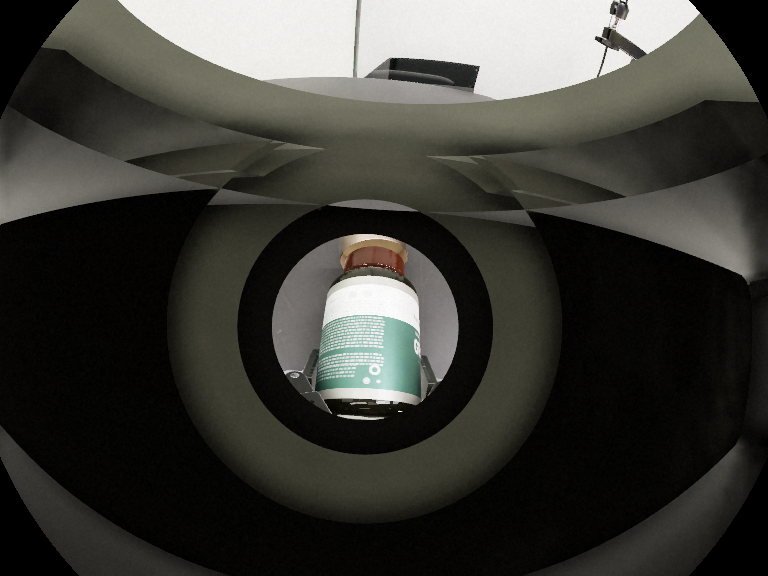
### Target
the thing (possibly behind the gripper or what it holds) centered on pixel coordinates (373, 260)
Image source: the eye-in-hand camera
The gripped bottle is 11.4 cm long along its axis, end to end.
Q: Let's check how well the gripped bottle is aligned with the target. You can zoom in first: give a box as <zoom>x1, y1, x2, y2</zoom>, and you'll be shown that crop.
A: <zoom>240, 210, 490, 460</zoom>
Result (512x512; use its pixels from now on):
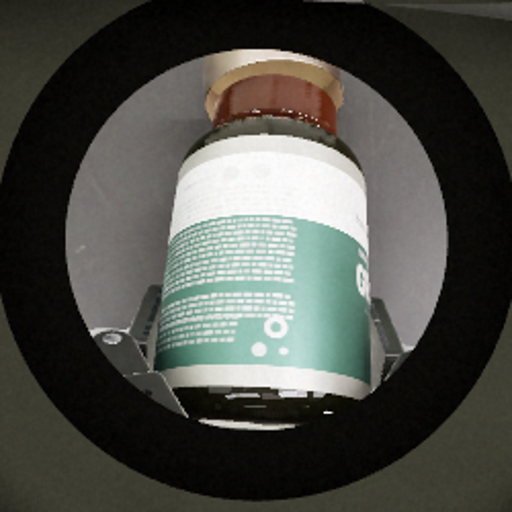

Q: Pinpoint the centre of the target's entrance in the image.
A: [274, 103]

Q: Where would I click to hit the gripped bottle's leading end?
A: [275, 115]

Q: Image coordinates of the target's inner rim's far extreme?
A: [277, 139]

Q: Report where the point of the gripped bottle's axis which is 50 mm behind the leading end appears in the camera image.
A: [268, 236]

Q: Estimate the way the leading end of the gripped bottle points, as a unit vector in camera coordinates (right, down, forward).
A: [0.03, -0.83, 0.56]

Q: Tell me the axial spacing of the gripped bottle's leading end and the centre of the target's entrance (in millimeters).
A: 5.8 mm

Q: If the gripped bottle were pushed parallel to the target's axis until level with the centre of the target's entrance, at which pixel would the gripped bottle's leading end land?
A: [274, 102]

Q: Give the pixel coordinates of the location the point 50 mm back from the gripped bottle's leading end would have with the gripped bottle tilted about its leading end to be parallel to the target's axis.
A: [286, 241]

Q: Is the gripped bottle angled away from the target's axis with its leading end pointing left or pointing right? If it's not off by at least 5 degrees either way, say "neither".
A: Right

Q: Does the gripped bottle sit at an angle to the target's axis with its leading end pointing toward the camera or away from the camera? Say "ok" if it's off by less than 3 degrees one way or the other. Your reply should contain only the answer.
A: Away

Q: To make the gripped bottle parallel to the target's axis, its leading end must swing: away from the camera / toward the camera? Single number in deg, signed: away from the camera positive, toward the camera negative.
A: -5

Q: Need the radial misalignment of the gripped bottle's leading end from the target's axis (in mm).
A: 0.2 mm
